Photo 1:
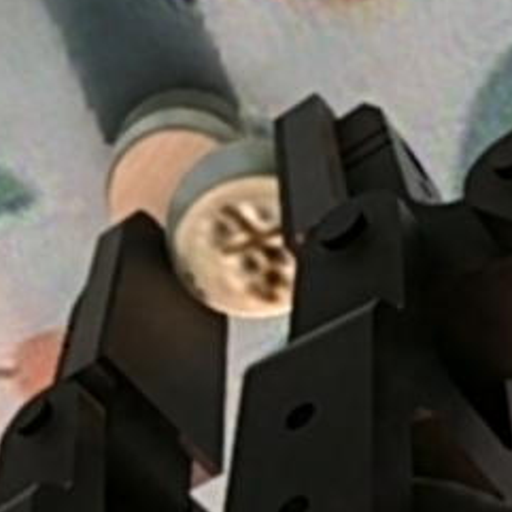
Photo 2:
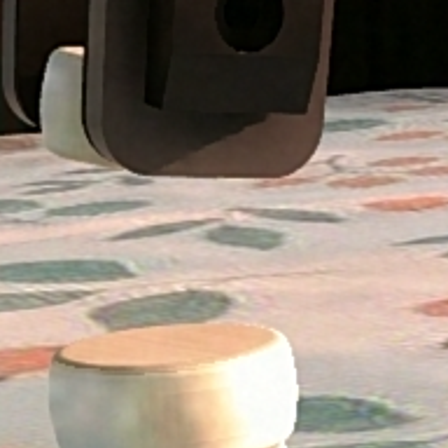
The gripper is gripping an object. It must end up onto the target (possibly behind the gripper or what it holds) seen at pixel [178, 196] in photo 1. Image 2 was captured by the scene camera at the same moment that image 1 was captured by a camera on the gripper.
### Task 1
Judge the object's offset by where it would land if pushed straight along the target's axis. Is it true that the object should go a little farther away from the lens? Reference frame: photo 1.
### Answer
Yes
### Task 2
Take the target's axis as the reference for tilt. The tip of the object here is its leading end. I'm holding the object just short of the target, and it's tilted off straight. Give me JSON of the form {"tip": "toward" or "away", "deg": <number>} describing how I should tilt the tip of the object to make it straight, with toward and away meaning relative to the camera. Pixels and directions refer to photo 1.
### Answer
{"tip": "away", "deg": 10.2}
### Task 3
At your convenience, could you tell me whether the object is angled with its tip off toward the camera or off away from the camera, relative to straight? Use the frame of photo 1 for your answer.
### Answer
Toward
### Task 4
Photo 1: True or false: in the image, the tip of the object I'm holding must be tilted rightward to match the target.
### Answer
True
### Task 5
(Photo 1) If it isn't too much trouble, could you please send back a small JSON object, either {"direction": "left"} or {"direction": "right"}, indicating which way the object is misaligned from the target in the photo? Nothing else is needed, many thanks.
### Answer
{"direction": "right"}
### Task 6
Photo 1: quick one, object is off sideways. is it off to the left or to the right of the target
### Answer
to the right
